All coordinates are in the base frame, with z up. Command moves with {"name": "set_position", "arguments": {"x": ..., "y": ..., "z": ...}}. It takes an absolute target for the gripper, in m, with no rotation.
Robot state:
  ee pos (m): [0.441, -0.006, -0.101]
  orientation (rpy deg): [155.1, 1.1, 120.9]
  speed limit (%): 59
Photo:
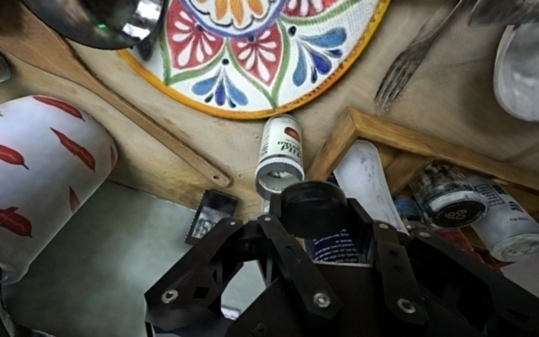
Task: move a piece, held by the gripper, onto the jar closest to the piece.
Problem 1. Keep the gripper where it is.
{"name": "set_position", "arguments": {"x": 0.441, "y": -0.006, "z": -0.101}}
